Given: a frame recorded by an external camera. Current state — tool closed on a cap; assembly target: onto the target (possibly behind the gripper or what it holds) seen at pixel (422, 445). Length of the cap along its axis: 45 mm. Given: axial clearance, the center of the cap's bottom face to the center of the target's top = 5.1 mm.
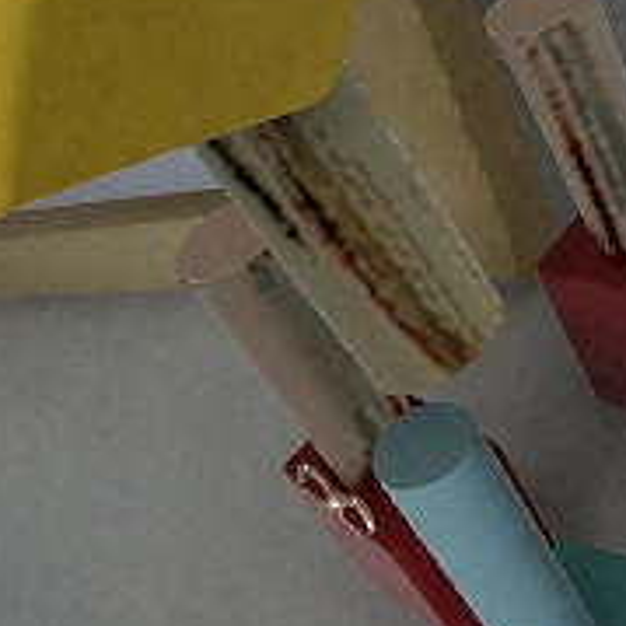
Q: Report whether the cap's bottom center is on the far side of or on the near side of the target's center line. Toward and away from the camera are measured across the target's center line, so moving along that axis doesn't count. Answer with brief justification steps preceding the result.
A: Bottom at [438, 342], target at [422, 445]
Gap along the axis ≈ 5.1 mm
Pushed straight on, it lands at [462, 384]
Its miss has a component of 30.8 px to the far side
Scale that way ≈ 7.81 px/mm
Offset = 30.8 / 7.81 = 3.9 mm
Answer: Far side
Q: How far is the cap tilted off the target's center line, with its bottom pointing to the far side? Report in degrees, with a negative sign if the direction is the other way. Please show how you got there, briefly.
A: Bottom at [438, 342]
20 mm back along its center line: [299, 148]
If it were straight, that would be at [324, 154]
The difference has a component of 23.8 px to the far side
At about 5.92 px/mm, that's 23.8 / 5.92 = 4.0 mm
Its rear end leans asin(4.0 / 20) = 12° that way, so its bottom points to the near side
Answer: -12
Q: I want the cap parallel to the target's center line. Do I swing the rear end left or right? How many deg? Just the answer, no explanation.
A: 4 deg right
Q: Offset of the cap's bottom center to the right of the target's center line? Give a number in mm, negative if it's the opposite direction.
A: 5.5
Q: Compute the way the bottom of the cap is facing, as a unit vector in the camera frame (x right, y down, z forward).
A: [0.54, 0.71, 0.46]
